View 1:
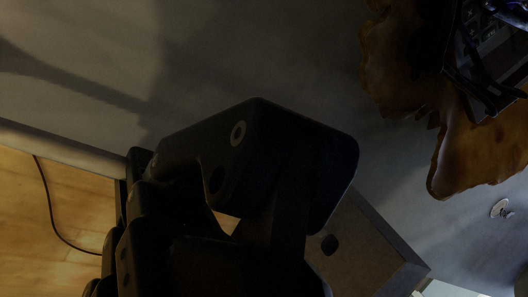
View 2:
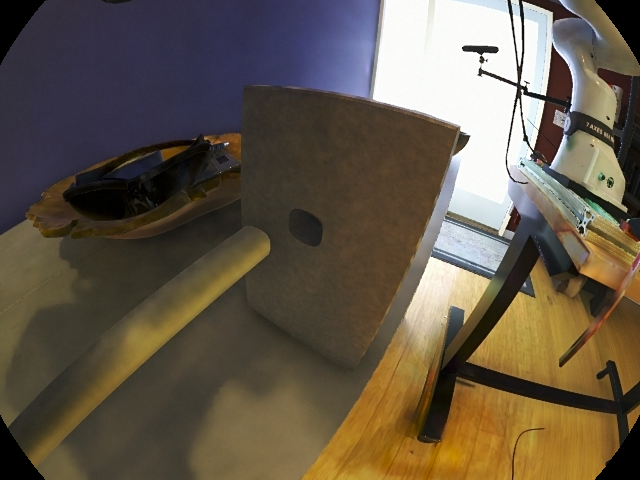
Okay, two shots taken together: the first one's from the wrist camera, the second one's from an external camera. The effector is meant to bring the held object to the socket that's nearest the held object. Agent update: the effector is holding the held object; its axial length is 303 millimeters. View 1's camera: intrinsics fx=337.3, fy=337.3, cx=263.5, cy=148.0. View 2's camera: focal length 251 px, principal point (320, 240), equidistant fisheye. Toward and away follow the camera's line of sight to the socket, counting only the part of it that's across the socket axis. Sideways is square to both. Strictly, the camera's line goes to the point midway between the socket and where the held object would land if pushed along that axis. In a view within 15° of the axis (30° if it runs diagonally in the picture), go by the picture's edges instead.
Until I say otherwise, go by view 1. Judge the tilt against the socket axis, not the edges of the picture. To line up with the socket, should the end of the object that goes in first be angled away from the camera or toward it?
away

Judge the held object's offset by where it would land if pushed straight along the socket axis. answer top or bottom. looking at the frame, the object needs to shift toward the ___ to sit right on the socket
bottom

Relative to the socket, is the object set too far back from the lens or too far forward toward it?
Too far forward toward the lens, 3 mm.

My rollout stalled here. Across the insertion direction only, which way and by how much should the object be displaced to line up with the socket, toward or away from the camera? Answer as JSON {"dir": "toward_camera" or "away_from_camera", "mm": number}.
{"dir": "away_from_camera", "mm": 3}

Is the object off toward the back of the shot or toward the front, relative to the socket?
Toward the front
